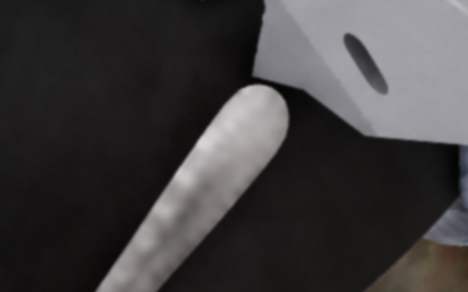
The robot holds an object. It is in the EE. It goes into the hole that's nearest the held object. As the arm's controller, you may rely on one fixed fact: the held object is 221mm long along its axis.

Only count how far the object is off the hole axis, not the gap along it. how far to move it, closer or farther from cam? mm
closer, 11.8 mm

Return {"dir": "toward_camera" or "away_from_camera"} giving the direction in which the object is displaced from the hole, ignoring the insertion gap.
{"dir": "away_from_camera"}

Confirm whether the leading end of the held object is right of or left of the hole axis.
Left

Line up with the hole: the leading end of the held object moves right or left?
Right

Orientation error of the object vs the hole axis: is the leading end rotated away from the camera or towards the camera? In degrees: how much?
7 deg towards

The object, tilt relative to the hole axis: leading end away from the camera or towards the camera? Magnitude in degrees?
7 deg towards

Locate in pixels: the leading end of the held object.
(278, 94)

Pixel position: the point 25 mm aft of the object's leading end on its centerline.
(223, 166)

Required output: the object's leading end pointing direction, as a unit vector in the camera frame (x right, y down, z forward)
[0.59, -0.75, 0.29]

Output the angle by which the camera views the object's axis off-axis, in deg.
70

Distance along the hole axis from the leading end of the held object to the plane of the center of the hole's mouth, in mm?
15.7 mm

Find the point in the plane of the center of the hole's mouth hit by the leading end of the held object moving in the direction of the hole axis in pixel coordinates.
(307, 56)
